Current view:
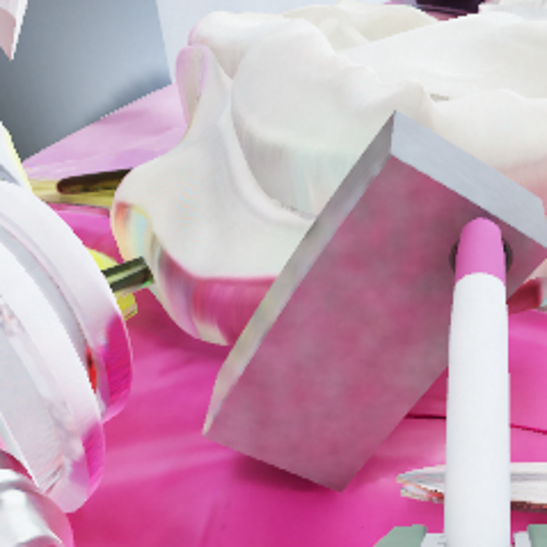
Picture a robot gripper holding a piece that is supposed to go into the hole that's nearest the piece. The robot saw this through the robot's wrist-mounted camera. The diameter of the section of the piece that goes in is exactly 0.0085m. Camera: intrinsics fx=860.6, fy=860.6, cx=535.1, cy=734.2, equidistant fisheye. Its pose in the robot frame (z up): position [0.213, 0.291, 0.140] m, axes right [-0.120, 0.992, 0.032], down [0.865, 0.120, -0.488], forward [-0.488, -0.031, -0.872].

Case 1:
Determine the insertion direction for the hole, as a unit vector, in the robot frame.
[-0.98, -0.21, 0.00]

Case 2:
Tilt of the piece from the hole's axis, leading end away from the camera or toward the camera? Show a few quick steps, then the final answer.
If it were straight, the piece would be seen about 27° from end-on
It's seen about 41° from end-on
Its rear end leans 41 - 27 = 14° away from the camera, so its leading end points toward the camera
Answer: Toward

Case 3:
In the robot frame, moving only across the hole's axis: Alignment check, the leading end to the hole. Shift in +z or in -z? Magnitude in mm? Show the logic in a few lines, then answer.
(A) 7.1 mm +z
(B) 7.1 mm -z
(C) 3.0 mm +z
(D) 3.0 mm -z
Move right ≈ -0.5 mm, along [-0.21, 0.97, 0.08]
Move away from the camera ≈ 7.1 mm, along [-0.02, 0.08, -1.00]
z: -0.5 × 0.08 + 7.1 × -1.0 = -7.1 mm
Answer: B

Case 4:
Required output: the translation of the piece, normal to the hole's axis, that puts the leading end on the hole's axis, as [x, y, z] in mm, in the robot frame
[0.0, 0.0, -7.2]

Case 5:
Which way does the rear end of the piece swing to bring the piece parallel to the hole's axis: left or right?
Right

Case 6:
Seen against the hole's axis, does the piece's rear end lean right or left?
Left

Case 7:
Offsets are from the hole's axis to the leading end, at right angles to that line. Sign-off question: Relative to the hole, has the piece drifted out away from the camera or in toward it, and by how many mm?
In toward the camera, 7.1 mm

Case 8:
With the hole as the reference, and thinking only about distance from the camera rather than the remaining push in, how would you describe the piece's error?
Closer to the camera than the target

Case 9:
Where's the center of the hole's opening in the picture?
[481, 258]

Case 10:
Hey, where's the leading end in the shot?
[481, 226]

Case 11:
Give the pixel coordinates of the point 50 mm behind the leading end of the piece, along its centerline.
[477, 450]

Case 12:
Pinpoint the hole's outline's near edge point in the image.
[478, 234]

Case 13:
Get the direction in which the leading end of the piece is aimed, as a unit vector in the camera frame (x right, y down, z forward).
[-0.02, -0.96, 0.26]

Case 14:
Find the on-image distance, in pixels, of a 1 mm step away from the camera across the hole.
4.6

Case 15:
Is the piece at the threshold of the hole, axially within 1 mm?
Yes

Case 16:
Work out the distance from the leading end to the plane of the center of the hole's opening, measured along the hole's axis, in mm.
0.6 mm

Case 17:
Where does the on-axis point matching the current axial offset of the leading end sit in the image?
[481, 259]

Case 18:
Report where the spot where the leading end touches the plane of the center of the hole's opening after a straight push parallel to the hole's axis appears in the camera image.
[480, 224]
